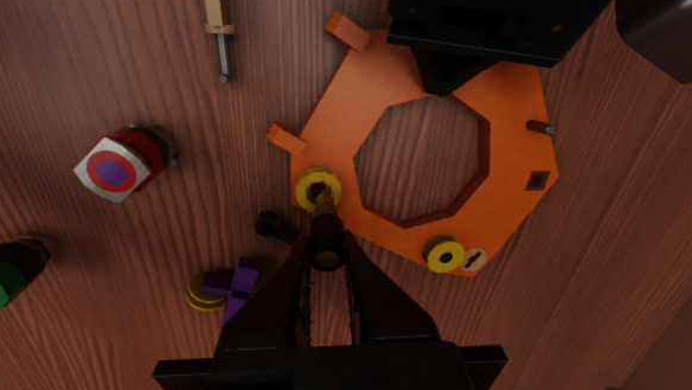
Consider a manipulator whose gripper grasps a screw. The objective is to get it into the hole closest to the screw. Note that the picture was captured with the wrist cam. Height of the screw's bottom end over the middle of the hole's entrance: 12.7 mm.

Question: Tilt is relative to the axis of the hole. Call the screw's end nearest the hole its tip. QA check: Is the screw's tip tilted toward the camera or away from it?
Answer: The tip is tilted 10° toward the camera.
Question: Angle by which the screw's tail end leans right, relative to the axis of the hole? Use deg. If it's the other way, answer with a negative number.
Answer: -7
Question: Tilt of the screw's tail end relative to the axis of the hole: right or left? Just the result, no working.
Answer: Left
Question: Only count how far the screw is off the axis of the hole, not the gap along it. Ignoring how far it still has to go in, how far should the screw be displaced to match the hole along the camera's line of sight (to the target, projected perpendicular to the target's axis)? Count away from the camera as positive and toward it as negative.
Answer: +2.1 mm
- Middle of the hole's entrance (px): [318, 193]
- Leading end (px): [325, 197]
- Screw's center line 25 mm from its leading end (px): [325, 222]
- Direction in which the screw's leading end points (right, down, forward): [-0.02, -0.58, 0.82]
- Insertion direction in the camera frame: [-0.10, -0.41, 0.91]
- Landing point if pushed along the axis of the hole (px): [323, 189]
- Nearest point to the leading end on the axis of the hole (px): [320, 201]
